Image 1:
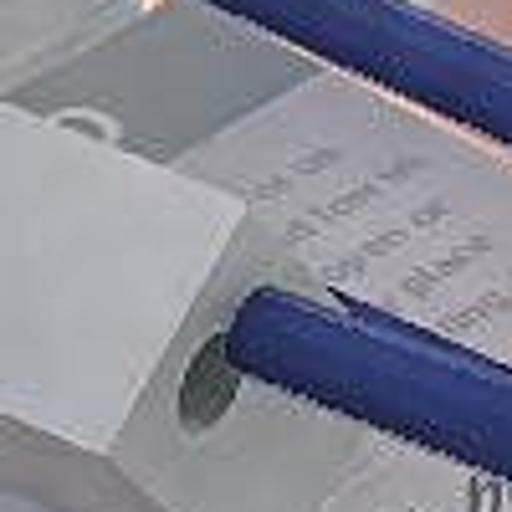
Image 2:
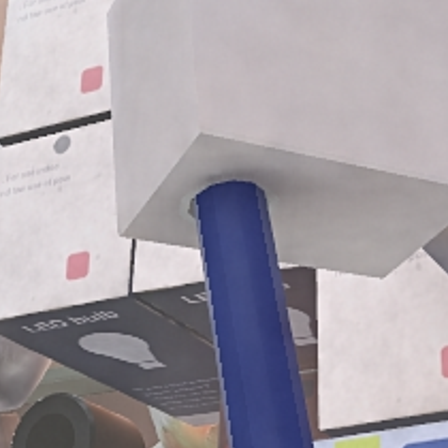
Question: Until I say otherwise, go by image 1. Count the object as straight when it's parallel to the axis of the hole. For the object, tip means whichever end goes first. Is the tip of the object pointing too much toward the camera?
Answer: Yes

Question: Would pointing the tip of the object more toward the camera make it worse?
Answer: Yes

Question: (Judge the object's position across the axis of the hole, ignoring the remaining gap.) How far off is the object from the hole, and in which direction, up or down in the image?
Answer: 5.3 mm up

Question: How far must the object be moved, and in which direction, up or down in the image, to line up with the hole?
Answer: 5.3 mm down
